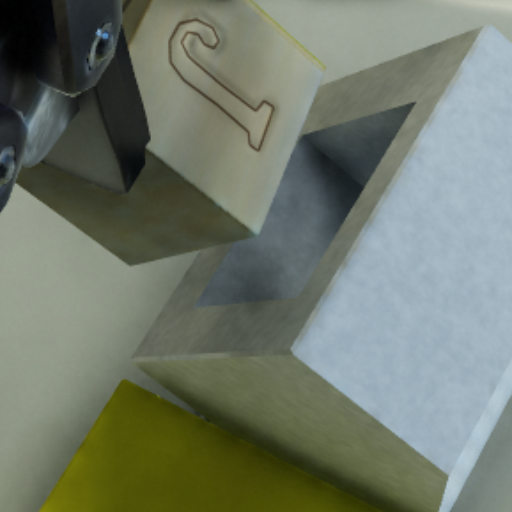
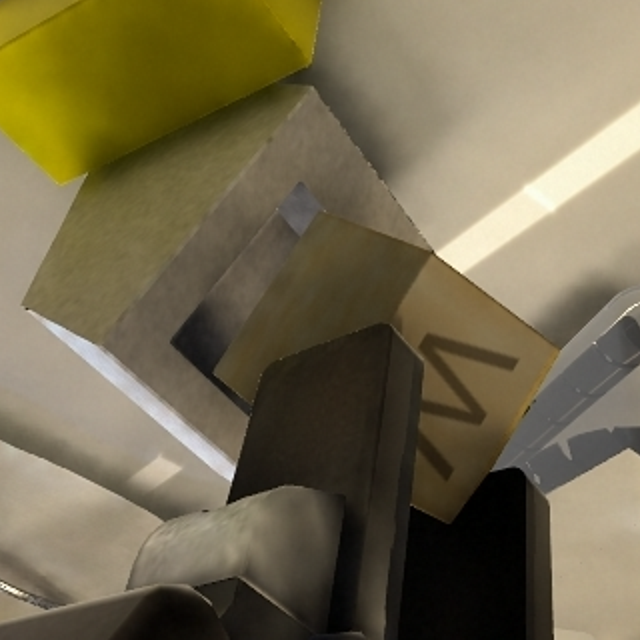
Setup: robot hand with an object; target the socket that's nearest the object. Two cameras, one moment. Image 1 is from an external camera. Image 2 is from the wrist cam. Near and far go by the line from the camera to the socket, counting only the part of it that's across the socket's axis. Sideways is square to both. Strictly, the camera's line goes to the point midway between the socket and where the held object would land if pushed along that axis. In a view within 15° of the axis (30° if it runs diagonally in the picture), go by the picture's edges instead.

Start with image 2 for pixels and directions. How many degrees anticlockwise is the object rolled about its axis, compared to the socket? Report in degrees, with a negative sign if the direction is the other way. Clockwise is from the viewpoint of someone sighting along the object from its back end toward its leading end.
12

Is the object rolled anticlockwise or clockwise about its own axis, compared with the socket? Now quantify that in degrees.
12 degrees anticlockwise

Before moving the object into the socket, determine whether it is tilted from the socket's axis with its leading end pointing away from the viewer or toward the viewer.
Away

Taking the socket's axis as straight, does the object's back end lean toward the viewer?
Yes

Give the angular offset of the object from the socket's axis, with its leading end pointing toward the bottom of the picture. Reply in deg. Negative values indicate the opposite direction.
-8

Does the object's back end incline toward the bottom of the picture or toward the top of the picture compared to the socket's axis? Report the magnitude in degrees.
8 degrees down

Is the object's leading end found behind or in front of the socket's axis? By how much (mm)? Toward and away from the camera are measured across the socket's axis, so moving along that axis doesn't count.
3.1 mm in front

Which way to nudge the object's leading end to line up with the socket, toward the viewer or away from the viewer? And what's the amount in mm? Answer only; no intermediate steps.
3.1 mm away
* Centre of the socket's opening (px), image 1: (300, 208)
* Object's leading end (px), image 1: (227, 169)
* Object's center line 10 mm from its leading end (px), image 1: (179, 128)
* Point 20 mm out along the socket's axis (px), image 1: (200, 125)
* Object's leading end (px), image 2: (333, 331)
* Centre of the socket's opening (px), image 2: (296, 320)
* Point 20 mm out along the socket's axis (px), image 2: (373, 348)
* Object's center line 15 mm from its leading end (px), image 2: (384, 364)
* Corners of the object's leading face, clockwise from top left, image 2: (316, 207), (439, 296), (348, 446), (210, 372)
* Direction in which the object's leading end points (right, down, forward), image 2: [-0.53, -0.17, 0.83]
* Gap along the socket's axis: 13.2 mm
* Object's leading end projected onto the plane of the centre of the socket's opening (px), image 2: (284, 314)
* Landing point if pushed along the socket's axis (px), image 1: (293, 223)

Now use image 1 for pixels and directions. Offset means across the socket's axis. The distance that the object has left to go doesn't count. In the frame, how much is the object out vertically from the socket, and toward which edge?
2.4 mm, toward the bottom edge

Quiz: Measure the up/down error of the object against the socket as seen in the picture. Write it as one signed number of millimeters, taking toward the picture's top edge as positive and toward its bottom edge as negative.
-2.4 mm
